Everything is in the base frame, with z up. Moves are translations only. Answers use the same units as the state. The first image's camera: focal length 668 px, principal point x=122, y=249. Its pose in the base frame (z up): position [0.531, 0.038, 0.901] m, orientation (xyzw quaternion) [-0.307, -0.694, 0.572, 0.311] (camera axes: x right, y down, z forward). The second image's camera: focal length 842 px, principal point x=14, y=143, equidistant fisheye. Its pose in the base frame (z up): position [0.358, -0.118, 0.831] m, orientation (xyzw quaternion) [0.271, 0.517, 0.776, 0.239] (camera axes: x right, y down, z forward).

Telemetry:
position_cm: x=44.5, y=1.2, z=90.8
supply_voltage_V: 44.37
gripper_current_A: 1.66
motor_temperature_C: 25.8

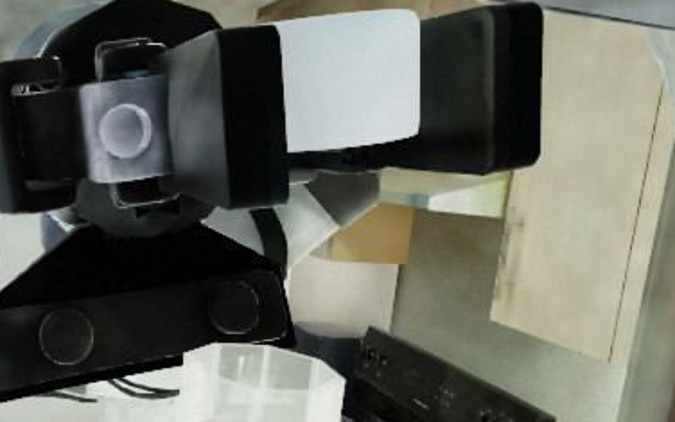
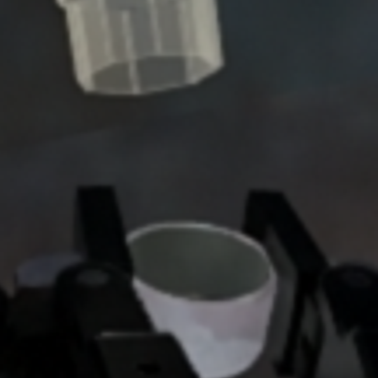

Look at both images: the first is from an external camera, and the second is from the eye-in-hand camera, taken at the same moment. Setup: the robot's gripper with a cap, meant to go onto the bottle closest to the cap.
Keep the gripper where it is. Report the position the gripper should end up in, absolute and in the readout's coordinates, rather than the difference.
x=44.5, y=1.2, z=90.8
